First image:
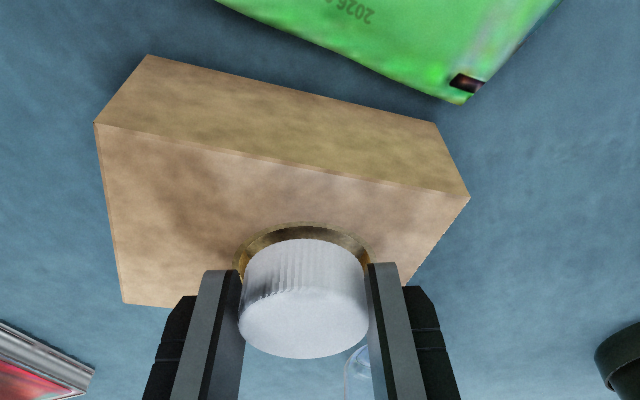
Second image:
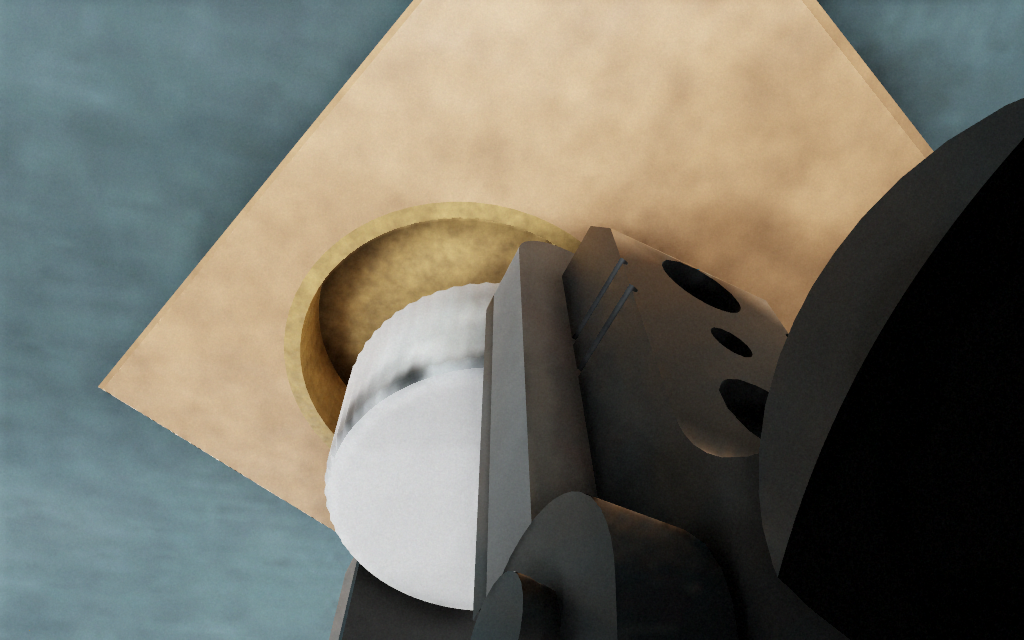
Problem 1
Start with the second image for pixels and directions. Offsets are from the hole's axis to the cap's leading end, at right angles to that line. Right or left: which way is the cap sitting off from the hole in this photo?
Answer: right
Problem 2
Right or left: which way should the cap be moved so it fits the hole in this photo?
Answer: left
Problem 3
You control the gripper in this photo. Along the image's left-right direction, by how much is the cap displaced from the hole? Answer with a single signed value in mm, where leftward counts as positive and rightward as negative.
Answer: -3.5 mm
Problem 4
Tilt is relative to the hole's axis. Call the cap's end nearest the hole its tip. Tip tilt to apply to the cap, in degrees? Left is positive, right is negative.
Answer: -2°
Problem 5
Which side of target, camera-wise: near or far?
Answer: Far.
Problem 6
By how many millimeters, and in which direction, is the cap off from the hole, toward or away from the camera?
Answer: 1.4 mm away from the camera
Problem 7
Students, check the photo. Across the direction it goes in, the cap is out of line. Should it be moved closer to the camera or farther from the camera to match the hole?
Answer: Closer
